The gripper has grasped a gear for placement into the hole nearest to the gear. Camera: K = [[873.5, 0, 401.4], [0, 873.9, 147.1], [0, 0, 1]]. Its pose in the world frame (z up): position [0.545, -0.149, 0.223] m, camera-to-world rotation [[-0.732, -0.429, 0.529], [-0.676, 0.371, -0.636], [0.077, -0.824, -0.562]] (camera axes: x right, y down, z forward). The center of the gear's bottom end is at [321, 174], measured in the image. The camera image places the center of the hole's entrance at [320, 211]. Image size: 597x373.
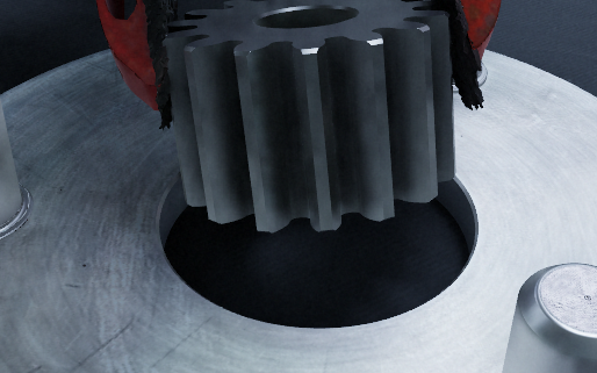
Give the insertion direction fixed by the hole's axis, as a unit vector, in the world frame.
[0.00, 0.00, -1.00]
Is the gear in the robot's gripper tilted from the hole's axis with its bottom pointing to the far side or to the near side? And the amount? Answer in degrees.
14.2° to the near side
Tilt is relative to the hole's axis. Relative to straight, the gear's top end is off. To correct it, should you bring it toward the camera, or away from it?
toward
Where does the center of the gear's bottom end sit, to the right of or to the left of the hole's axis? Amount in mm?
0.0 mm
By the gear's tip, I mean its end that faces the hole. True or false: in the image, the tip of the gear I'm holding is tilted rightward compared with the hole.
True
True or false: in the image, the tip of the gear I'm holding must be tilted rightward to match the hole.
False
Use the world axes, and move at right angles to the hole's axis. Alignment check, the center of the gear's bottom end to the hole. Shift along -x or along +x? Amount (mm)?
0.3 mm +x
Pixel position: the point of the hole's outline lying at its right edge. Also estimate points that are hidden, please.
[475, 215]
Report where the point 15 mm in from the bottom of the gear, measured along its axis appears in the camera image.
[312, 82]
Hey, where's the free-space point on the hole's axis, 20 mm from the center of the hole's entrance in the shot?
[323, 106]
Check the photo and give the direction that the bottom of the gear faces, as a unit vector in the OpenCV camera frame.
[0.06, 0.93, 0.35]
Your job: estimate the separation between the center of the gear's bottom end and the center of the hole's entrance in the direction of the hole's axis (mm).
7.7
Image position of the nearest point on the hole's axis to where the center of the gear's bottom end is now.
[321, 173]
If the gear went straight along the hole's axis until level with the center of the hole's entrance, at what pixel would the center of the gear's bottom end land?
[320, 213]
